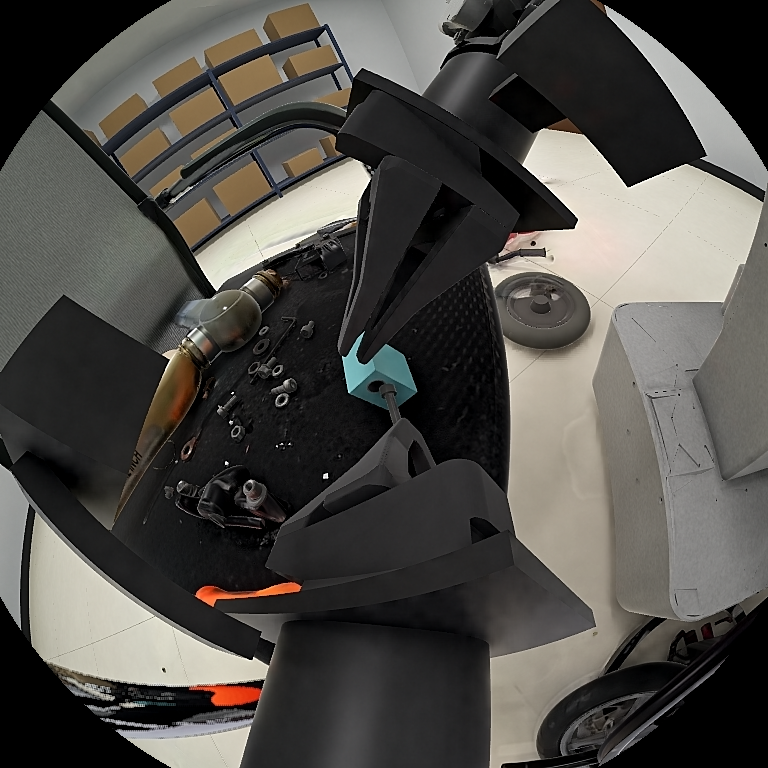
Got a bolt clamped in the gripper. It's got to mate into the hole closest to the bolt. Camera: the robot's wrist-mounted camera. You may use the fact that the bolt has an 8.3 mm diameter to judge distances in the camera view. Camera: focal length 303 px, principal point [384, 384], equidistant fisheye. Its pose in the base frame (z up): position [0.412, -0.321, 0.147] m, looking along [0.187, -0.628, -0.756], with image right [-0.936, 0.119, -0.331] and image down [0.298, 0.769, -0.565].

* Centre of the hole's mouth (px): [376, 386]
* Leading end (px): [386, 386]
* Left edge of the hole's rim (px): [368, 388]
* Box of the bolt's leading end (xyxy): [378, 382, 394, 391]
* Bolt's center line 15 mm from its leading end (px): [393, 411]
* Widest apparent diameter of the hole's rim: 17 px
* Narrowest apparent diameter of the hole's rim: 11 px
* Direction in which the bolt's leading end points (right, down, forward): [-0.24, -0.82, 0.51]
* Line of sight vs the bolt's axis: 59.8°
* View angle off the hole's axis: 50.1°
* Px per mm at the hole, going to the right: 1.9
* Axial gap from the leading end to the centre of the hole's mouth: 2.3 mm
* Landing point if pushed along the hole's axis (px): [385, 383]
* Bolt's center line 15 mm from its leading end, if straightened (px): [393, 409]
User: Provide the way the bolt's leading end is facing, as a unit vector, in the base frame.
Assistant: [0.08, -0.98, 0.16]
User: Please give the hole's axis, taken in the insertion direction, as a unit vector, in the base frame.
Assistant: [0.10, -1.00, 0.00]
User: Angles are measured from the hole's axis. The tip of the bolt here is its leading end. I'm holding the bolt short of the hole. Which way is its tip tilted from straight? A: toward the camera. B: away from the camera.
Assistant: A
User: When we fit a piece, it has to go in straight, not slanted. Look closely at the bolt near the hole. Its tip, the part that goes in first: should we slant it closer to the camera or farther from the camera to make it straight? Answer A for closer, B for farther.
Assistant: B
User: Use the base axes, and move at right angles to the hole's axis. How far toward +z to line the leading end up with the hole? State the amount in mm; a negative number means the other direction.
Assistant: 0.6
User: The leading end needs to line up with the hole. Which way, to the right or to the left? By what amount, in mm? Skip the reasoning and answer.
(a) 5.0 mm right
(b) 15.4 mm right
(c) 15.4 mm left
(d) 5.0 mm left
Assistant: d
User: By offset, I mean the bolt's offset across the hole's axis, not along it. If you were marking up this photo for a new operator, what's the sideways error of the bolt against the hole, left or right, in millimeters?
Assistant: Right, 5.0 mm
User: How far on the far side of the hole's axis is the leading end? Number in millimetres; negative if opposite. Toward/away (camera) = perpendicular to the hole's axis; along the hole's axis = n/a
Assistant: -0.3
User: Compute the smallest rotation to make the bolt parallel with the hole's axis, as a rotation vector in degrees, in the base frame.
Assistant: [9, 1, 1]
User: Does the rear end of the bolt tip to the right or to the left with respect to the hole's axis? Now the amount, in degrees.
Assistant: Right, 0.6°
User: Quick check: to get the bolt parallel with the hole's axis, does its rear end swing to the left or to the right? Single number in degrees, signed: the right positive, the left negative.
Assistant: -0.6
